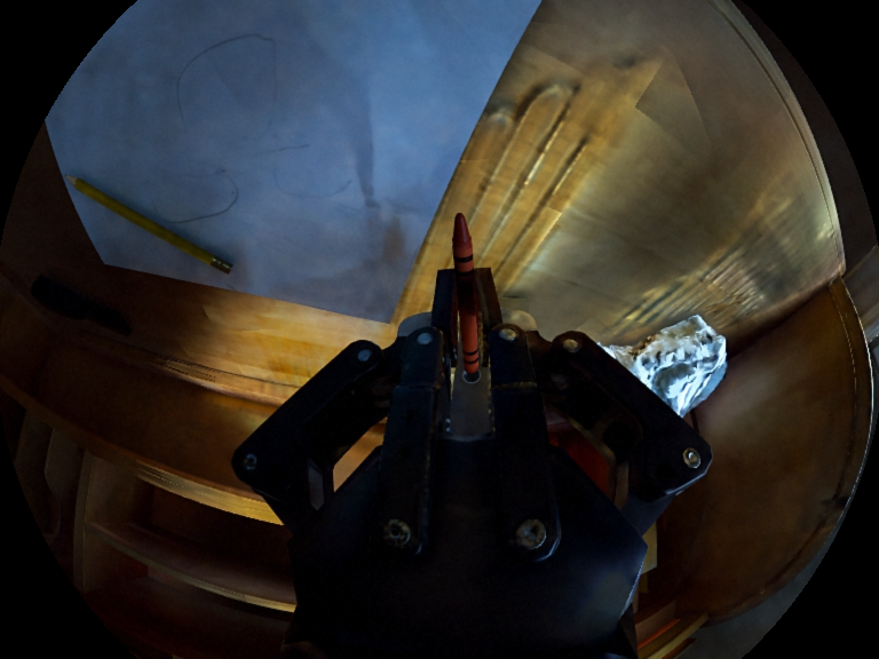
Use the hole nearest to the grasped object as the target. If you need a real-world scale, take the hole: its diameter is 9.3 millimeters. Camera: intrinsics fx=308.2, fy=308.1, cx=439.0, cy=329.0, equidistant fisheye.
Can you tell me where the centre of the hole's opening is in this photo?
(471, 375)
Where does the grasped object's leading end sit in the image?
(471, 368)
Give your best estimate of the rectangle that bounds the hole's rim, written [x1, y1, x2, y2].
[463, 367, 479, 382]
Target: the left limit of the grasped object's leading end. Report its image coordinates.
(464, 369)
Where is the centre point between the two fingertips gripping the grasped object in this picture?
(465, 286)
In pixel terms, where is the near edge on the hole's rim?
(472, 382)
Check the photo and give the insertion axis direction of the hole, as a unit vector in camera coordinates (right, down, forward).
[0.14, 0.53, 0.83]
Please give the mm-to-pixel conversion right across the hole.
1.8
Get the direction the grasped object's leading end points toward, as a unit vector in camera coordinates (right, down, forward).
[0.11, 0.74, 0.66]
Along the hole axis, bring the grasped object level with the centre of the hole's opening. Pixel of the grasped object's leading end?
(471, 375)
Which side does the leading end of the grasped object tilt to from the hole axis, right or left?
left
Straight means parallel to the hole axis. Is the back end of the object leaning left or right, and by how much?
Right, 2.4°
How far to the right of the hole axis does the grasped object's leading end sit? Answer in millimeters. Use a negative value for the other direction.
0.2
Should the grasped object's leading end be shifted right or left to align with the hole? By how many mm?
left, 0.2 mm
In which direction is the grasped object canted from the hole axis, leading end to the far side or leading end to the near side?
near side
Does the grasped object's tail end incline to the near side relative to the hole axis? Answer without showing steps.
no
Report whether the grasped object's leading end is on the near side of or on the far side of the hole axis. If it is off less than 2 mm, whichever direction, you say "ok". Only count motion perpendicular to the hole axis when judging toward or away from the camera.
ok
